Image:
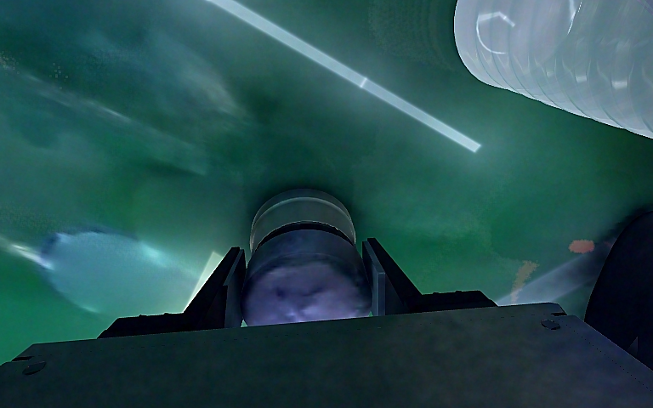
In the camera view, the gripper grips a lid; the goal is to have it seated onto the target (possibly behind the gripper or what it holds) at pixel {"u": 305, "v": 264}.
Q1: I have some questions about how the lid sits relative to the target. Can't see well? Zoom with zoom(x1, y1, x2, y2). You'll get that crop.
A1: zoom(170, 180, 380, 390)
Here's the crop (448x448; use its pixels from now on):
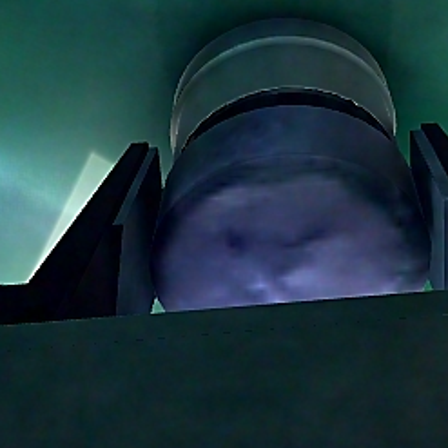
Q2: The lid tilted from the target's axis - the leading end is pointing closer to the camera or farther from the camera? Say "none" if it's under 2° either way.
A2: none
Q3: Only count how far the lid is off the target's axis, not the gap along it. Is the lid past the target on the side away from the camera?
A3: Yes
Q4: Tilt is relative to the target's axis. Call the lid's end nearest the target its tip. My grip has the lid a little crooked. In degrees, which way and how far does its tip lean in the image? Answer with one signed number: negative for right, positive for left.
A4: -2°
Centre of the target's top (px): [288, 180]
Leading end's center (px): [290, 211]
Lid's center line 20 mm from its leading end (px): [293, 273]
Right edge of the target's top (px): [402, 169]
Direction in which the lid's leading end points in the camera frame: [-0.08, -0.49, 0.87]
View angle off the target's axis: 41°
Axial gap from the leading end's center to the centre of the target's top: 8.4 mm
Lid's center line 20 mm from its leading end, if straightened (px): [295, 274]
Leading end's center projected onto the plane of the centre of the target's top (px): [289, 188]
